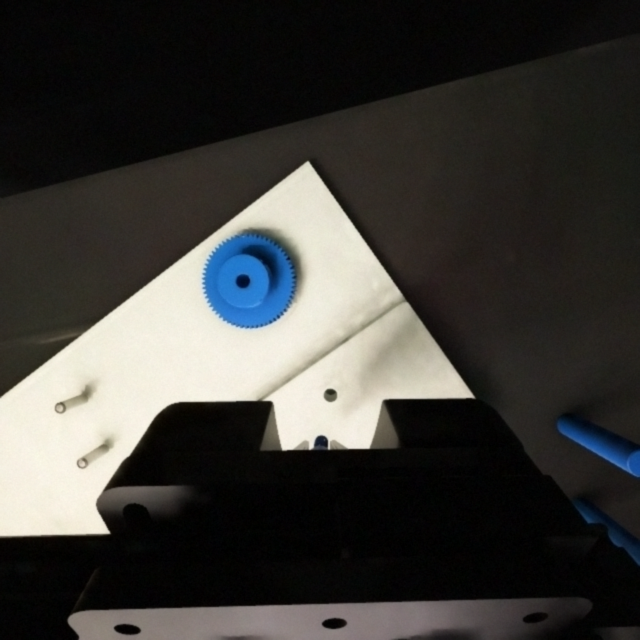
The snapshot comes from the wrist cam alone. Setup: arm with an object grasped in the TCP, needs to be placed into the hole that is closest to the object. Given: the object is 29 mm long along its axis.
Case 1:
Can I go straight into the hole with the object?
No. Swing the object's back end 5° further from the camera, pivoting on its leading end. Move the object 3.8 mm to the right and 21.8 mm nearer to the camera. Then slide it straight in.
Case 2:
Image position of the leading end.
(321, 441)
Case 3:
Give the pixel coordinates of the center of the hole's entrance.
(330, 395)
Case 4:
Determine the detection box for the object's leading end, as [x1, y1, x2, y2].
[314, 434, 328, 448]
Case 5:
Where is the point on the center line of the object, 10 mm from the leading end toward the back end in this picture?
(320, 449)
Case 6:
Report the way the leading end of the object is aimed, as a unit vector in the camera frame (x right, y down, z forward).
[0.04, 0.02, 1.00]
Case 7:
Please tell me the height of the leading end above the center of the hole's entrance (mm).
19.7
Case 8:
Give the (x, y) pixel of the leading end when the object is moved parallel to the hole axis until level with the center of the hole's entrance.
(322, 427)
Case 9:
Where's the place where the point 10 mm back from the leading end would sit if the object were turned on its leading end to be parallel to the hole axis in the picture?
(320, 450)
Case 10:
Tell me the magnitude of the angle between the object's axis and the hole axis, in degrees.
5
